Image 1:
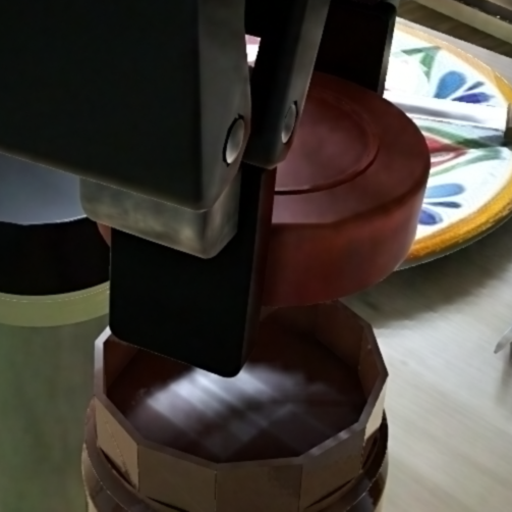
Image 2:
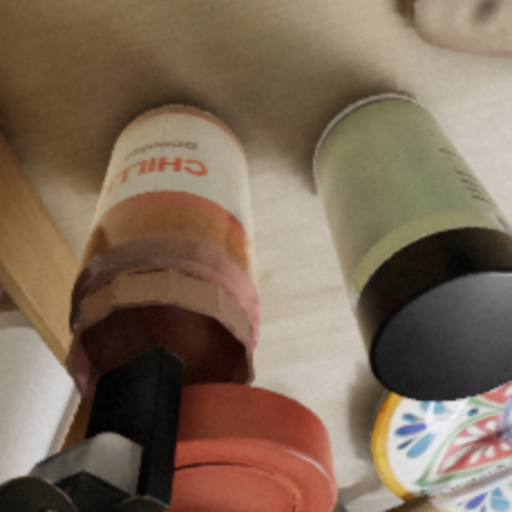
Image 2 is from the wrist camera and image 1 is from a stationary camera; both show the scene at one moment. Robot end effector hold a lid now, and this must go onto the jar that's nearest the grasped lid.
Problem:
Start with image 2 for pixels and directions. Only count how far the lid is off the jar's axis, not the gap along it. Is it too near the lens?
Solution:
No
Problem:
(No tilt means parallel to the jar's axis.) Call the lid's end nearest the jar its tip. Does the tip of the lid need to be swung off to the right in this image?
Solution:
No.
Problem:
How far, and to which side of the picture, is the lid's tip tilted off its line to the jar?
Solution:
2° to the right
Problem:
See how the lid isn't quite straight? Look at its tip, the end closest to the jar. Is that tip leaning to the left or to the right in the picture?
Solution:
Right
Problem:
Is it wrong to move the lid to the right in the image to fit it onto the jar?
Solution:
Yes
